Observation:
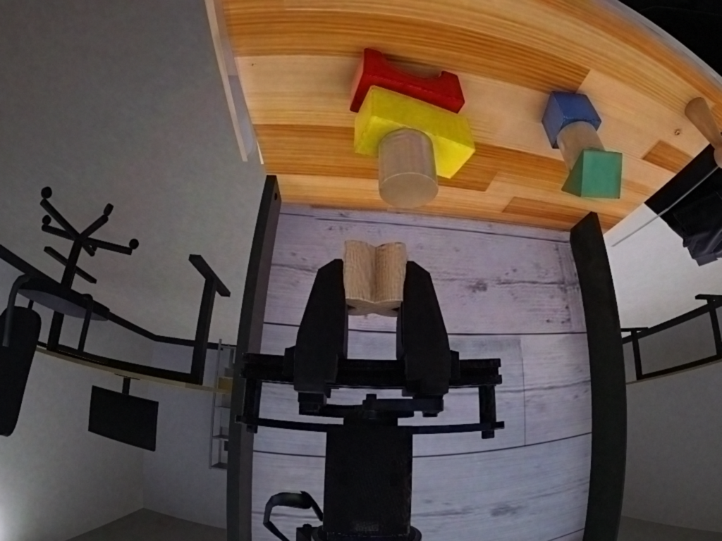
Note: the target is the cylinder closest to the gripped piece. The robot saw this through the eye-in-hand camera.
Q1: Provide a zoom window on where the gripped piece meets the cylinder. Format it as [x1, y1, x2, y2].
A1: [260, 120, 500, 360]
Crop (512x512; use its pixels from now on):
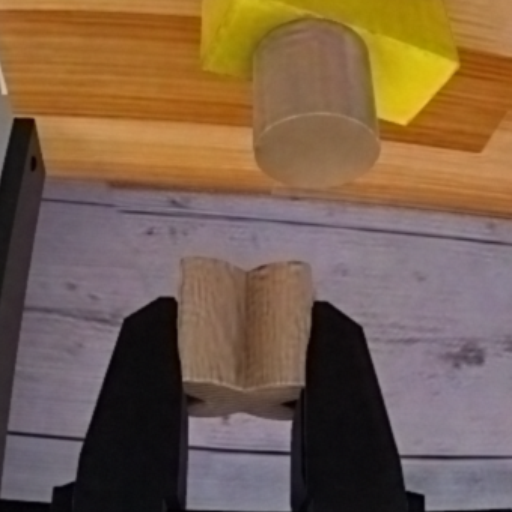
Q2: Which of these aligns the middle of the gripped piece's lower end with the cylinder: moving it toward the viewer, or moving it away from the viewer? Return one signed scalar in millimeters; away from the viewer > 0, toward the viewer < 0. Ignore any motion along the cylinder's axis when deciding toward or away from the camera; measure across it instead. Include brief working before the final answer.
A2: Leading end at (244, 286), cylinder at (316, 154)
Gap along the axis ≈ 32.0 mm
Pushed straight on, it lands at (246, 159)
Its miss has a component of 3.9 px away from the viewer
Scale that way ≈ 2.61 px/mm
Offset = 3.9 / 2.61 = 1.5 mm
So: -1.5
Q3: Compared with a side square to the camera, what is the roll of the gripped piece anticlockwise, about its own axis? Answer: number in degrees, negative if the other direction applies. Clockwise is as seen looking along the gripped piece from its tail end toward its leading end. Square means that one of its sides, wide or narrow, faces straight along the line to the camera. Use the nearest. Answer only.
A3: -1
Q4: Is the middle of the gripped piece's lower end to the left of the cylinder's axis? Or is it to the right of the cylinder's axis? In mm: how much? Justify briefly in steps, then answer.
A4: Leading end at (244, 286), cylinder at (316, 154)
Gap along the axis ≈ 32.0 mm
Pushed straight on, it lands at (246, 159)
Its miss has a component of 70.6 px to the left
Scale that way ≈ 4.47 px/mm
Offset = 70.6 / 4.47 = 15.8 mm
So: 15.8 mm left
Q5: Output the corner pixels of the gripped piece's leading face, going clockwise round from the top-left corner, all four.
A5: (179, 255), (313, 259), (300, 313), (185, 309)
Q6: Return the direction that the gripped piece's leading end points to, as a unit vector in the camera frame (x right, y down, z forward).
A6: [0.04, -0.92, 0.38]
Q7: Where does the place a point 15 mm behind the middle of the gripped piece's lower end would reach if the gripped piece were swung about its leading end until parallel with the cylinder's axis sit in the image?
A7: (243, 355)
